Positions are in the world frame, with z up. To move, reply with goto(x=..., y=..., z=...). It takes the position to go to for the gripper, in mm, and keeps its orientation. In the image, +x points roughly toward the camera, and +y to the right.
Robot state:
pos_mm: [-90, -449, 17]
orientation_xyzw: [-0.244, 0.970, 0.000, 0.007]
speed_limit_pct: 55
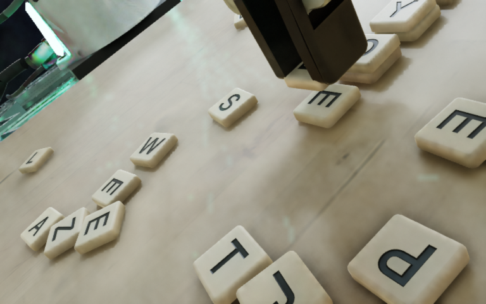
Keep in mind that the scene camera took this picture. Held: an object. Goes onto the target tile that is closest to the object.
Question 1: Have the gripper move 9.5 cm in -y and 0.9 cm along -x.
goto(x=-99, y=-544, z=17)
